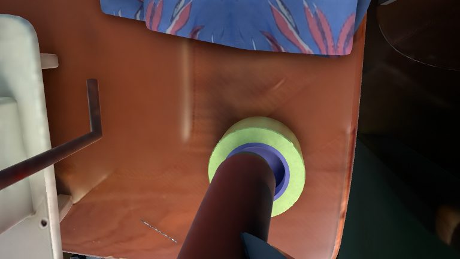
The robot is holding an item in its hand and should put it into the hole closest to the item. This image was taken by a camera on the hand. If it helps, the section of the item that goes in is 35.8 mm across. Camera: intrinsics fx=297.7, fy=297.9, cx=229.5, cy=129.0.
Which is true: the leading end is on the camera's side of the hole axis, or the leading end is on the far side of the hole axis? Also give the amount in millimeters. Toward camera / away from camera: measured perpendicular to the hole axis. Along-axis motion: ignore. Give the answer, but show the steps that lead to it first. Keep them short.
Leading end at (246, 175), hole at (255, 174)
Gap along the axis ≈ 11.7 mm
Pushed straight in, it lands at (248, 168)
Its miss has a component of 4.1 px towards the camera
Scale that way ≈ 1.41 px/mm
Offset = 4.1 / 1.41 = 2.9 mm
Answer: camera's side, 2.9 mm

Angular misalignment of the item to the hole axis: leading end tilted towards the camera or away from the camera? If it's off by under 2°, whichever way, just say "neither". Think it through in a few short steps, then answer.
If it were straight, the item would be seen about 23° from end-on
It's seen about 22° from end-on
Its back end leans 23 - 22 = 1° towards the camera, so its leading end points away from the camera
Answer: neither

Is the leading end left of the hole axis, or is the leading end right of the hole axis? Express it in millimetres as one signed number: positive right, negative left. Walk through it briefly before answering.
Leading end at (246, 175), hole at (255, 174)
Gap along the axis ≈ 11.7 mm
Pushed straight in, it lands at (248, 168)
Its miss has a component of 7.8 px left
Scale that way ≈ 1.52 px/mm
Offset = 7.8 / 1.52 = 5.1 mm
Answer: -5.1
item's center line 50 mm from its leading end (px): (234, 214)
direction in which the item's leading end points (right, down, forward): [0.17, -0.21, 0.96]
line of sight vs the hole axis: 23°
